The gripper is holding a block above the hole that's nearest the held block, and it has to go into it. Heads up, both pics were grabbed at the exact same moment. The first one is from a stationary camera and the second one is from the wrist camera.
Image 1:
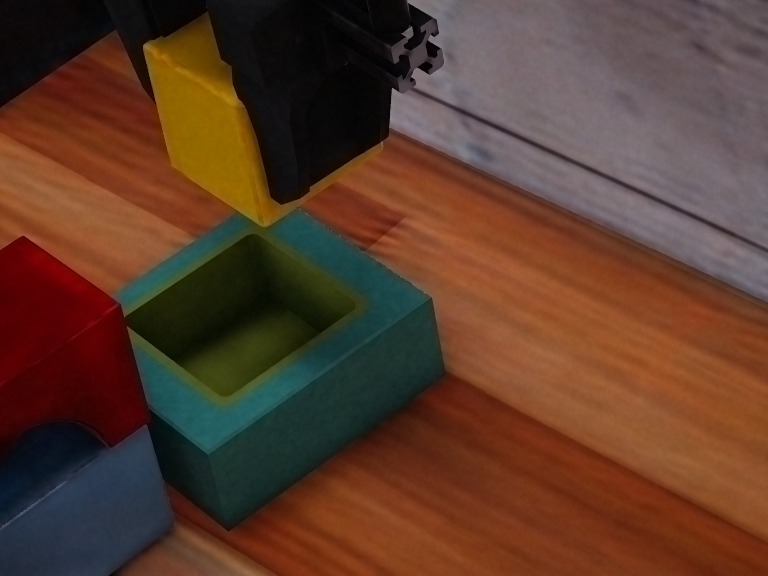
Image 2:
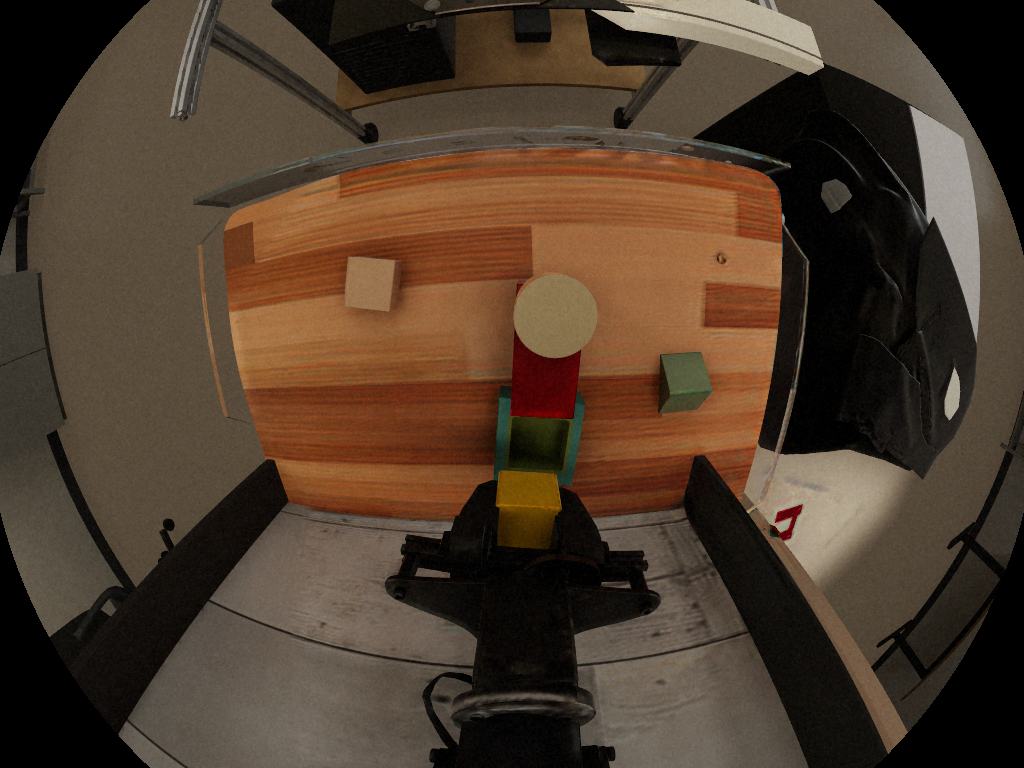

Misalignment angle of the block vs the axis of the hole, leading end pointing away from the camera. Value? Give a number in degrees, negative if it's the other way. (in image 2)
-0.6
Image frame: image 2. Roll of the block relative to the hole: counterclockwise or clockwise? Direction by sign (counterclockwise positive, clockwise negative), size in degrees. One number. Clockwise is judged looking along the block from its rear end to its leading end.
0.5
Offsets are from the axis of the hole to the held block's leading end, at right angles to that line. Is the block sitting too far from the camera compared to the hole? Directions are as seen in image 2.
Yes
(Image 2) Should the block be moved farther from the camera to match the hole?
No
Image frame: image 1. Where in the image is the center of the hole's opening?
[239, 312]
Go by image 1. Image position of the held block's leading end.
[277, 159]
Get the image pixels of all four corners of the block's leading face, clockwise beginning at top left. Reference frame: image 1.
[168, 167], [288, 90], [388, 151], [266, 232]
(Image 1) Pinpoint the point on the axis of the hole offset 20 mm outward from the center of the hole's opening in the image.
[220, 235]
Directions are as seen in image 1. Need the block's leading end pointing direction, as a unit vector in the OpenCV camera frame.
[0.14, 0.74, 0.66]
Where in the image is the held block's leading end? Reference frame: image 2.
[525, 494]
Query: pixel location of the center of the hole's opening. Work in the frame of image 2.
[538, 444]
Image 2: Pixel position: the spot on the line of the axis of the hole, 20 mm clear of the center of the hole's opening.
[539, 462]
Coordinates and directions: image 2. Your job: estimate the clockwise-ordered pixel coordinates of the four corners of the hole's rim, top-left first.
[512, 416], [570, 420], [562, 470], [508, 467]
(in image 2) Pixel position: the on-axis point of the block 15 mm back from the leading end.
[525, 512]
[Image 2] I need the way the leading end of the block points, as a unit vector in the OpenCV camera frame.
[0.02, -0.32, 0.95]
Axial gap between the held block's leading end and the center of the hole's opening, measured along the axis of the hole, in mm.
34.8 mm
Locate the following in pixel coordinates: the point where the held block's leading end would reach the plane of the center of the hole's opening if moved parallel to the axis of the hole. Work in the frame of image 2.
[525, 461]
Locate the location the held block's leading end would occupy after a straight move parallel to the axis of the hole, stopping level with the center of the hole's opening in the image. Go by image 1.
[307, 296]
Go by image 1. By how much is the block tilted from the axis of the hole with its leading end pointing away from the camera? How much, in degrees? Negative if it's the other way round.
-0.6
